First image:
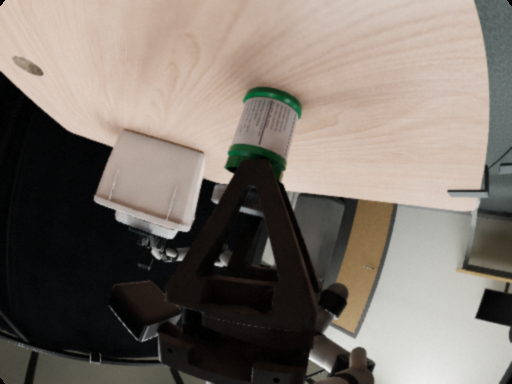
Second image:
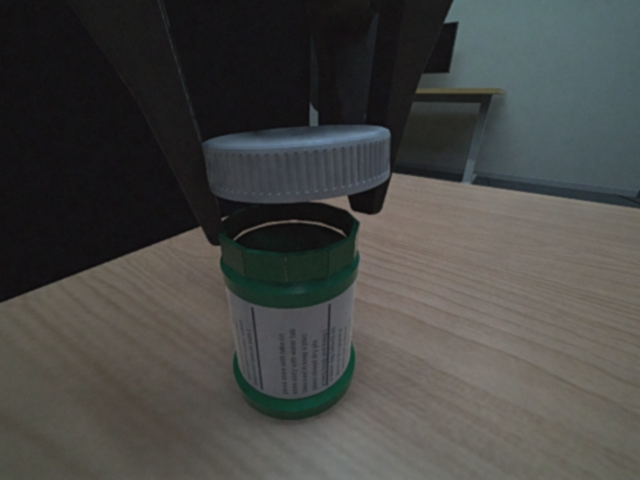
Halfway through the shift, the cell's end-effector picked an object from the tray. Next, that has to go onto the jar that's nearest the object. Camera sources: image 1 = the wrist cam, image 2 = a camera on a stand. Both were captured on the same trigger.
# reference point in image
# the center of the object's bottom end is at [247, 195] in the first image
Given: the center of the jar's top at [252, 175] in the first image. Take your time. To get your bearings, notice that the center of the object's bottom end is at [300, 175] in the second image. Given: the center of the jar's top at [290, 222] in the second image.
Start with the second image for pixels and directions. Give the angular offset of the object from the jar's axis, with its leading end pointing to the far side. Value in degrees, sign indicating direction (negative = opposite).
-1
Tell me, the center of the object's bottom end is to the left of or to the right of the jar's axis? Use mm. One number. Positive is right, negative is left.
+2.8
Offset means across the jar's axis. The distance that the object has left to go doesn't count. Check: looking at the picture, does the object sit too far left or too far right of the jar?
Too far right
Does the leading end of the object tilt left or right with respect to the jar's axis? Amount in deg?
right, 4 degrees
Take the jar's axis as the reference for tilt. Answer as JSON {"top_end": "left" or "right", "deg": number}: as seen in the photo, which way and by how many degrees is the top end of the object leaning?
{"top_end": "left", "deg": 4}
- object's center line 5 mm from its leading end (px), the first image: [245, 203]
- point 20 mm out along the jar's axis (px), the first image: [243, 208]
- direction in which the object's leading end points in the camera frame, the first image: [0.26, -0.95, 0.17]
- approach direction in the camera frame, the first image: [0.27, -0.96, 0.09]
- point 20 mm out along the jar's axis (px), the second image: [287, 139]
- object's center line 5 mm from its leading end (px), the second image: [298, 153]
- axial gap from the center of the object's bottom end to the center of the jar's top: 11.9 mm
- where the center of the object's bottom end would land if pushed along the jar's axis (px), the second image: [301, 221]
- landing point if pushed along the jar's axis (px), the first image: [253, 176]
